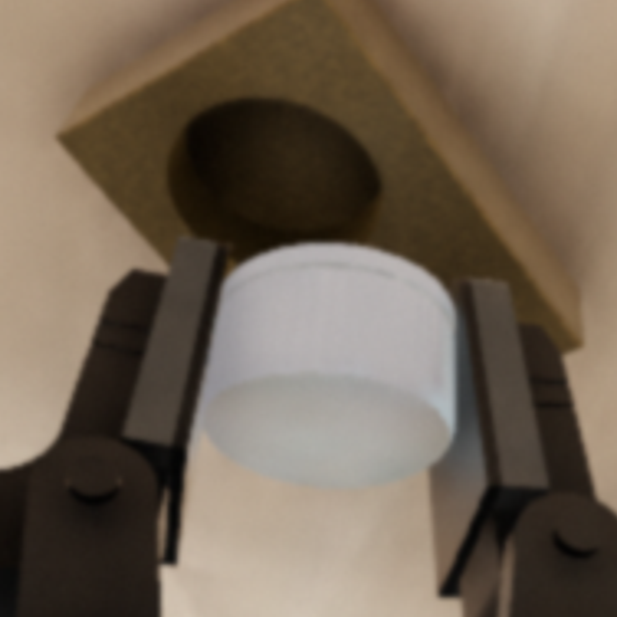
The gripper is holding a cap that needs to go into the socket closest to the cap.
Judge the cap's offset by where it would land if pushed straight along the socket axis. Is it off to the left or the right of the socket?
right
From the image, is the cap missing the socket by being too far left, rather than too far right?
No
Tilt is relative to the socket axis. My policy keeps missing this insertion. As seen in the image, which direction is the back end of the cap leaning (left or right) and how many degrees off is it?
Right, 6 degrees
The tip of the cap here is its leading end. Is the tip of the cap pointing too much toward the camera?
Yes
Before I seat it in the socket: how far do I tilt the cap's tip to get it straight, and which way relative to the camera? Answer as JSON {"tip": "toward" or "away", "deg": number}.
{"tip": "away", "deg": 9}
